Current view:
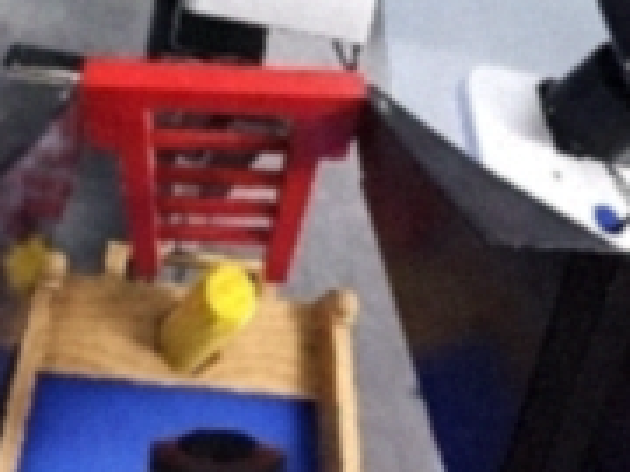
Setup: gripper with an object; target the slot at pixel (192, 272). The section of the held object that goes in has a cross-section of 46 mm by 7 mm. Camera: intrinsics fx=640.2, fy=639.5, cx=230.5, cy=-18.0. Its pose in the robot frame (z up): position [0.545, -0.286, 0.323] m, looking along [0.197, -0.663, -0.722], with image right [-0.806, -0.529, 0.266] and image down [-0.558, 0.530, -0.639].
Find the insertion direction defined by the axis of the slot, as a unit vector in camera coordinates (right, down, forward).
[-0.27, 0.64, 0.72]
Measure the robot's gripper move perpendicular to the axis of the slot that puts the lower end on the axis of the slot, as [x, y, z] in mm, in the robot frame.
[4.8, -6.8, 0.0]
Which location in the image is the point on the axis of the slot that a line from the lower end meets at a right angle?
(210, 247)
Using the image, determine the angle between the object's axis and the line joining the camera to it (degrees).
21°
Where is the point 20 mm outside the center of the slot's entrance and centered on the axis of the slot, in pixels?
(206, 254)
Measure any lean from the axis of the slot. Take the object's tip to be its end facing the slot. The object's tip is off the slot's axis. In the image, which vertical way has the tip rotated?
Down
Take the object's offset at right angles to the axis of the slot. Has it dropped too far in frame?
Yes
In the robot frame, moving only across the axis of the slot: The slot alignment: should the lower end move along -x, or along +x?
+x
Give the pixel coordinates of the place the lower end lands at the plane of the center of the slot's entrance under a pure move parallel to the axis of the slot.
(192, 298)
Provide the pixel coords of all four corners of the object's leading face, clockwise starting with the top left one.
(142, 263), (280, 270), (280, 285), (140, 279)
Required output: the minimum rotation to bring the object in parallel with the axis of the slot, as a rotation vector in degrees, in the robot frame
[3, -13, 0]
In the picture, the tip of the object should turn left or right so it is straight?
left
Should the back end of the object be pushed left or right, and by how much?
Right, 13°
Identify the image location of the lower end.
(211, 274)
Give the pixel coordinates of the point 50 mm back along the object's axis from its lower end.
(216, 198)
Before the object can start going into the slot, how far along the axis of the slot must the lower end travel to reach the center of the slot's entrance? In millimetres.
Unclear at this size: roughly 4 to 30 mm. A closer look would settle it.
